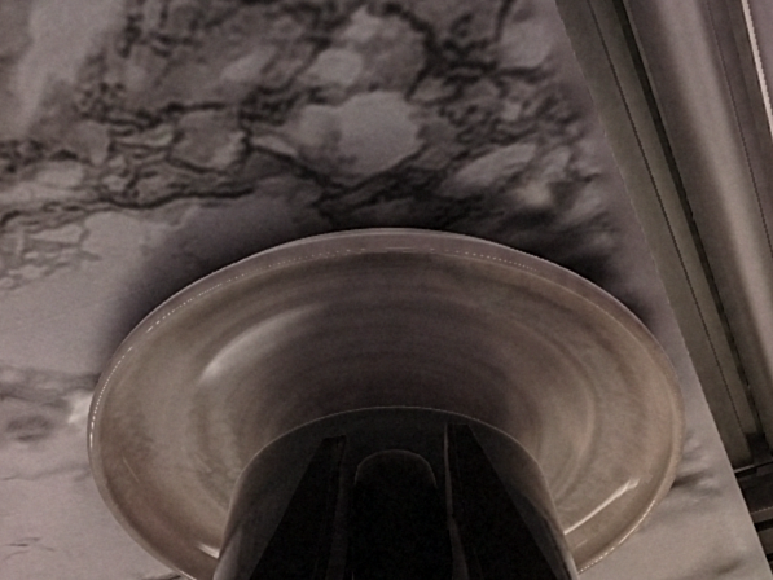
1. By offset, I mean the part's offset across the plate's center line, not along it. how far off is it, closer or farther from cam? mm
closer, 8.9 mm

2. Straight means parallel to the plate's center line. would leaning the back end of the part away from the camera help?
no

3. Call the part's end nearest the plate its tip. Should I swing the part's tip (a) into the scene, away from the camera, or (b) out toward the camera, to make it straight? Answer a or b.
a

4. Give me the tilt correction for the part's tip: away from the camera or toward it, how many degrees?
Away from the camera, 4°
